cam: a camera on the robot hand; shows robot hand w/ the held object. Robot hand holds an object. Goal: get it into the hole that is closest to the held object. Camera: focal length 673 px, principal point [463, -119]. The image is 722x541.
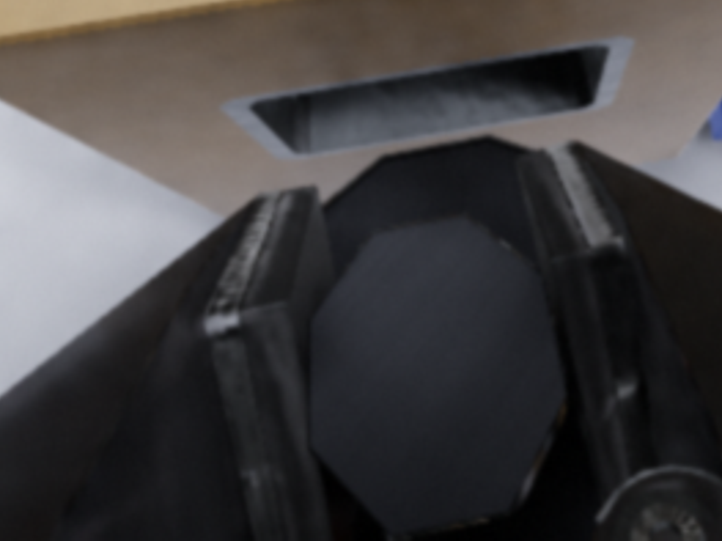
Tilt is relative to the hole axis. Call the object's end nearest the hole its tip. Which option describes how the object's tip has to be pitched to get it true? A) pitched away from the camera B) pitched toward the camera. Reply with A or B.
B

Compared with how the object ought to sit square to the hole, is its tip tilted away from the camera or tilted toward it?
Away from the camera

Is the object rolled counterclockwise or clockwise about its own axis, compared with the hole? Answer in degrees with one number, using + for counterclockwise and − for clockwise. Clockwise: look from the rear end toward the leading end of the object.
0.9

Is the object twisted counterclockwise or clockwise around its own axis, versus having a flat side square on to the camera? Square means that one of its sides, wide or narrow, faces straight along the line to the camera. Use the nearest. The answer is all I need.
counterclockwise

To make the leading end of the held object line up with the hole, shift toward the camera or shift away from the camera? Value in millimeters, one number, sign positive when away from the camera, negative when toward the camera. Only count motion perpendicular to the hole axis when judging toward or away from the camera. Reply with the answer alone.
-0.3
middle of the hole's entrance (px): [438, 105]
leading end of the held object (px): [446, 175]
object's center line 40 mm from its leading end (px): [492, 520]
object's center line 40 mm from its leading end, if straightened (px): [487, 518]
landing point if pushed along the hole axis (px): [437, 106]
